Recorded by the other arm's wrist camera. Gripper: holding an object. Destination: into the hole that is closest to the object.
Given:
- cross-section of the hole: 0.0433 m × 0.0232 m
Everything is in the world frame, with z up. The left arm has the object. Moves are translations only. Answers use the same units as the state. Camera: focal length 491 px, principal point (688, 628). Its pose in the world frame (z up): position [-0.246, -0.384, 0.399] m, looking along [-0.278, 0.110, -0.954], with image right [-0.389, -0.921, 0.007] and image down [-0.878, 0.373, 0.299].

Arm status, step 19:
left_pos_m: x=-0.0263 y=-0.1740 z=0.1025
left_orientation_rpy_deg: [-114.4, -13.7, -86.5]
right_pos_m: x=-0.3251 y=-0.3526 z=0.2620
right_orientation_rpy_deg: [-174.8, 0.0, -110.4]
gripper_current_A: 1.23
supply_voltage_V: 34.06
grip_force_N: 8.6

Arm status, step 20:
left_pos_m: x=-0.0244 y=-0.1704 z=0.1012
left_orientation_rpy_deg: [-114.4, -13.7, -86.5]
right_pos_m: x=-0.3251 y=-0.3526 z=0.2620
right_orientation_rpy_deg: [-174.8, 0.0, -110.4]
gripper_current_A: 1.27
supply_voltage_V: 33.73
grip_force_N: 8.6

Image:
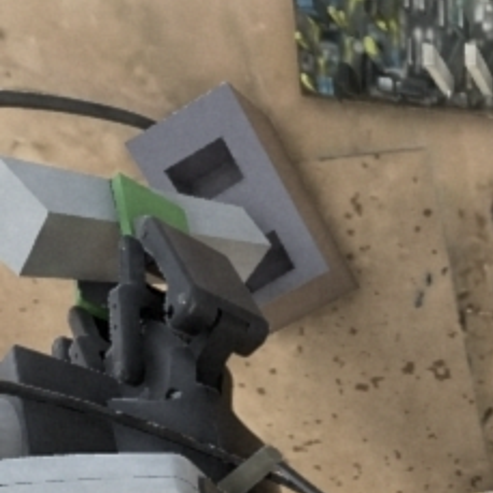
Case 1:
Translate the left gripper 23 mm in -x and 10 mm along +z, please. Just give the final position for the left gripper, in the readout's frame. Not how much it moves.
x=-0.0474 y=-0.1704 z=0.1112

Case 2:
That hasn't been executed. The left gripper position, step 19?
x=-0.0263 y=-0.1740 z=0.1025

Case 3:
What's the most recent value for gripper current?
1.27 A

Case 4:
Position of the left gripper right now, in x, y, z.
x=-0.0244 y=-0.1704 z=0.1012
